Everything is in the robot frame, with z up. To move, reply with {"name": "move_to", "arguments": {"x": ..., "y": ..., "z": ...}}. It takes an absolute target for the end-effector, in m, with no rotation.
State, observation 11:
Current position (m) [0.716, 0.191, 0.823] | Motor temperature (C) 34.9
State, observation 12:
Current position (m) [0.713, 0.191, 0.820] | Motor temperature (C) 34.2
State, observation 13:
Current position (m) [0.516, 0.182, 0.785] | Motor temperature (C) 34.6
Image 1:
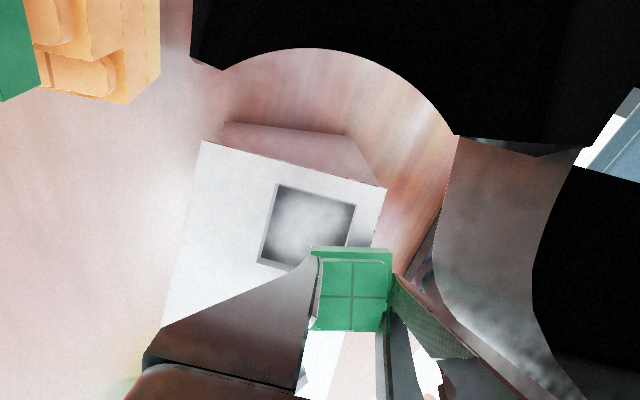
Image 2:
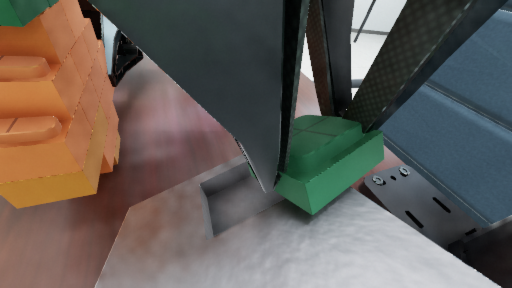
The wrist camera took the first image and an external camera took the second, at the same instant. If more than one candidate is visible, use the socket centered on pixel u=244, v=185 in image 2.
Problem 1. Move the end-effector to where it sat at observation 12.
{"name": "move_to", "arguments": {"x": 0.713, "y": 0.191, "z": 0.820}}
